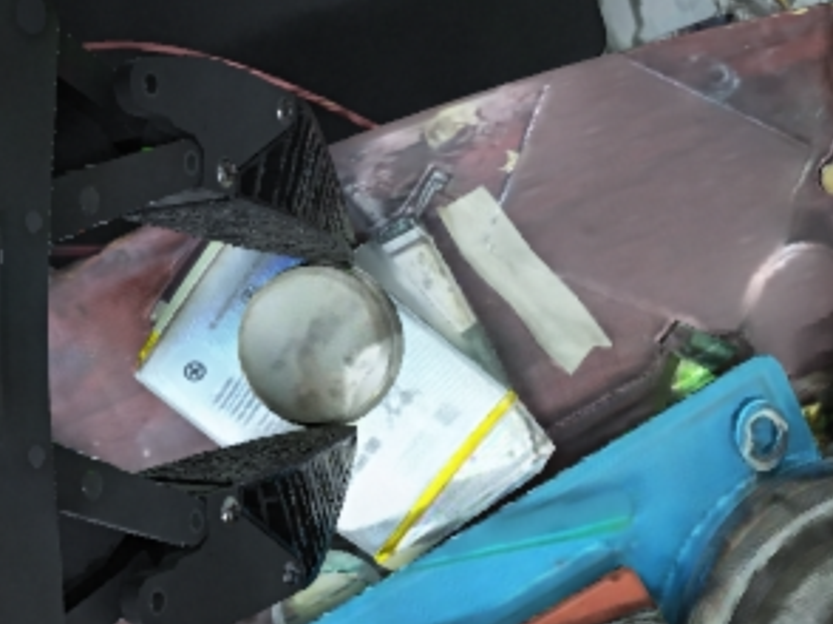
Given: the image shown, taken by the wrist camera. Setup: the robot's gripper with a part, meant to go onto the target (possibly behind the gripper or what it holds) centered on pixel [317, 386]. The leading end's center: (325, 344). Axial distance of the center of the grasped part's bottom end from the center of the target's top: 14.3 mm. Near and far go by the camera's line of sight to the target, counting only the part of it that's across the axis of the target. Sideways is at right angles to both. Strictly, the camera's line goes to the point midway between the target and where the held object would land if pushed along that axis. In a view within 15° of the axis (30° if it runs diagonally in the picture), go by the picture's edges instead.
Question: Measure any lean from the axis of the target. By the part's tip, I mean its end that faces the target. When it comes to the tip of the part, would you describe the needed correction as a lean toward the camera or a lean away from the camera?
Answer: Toward
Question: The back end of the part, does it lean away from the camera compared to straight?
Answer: No
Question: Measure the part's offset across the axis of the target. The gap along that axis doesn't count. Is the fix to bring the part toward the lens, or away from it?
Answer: Away from the lens, 15.6 mm.
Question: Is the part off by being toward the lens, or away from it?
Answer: Toward the lens, 15.6 mm.
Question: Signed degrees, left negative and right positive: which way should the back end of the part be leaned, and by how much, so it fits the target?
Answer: +6°
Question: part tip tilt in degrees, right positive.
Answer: 6
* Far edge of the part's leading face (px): (287, 415)
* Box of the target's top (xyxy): [130, 188, 516, 560]
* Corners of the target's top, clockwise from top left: (264, 188), (516, 396), (375, 560), (130, 376)
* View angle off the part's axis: 7°
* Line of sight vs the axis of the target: 18°
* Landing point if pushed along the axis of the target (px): (331, 332)
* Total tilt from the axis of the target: 13°
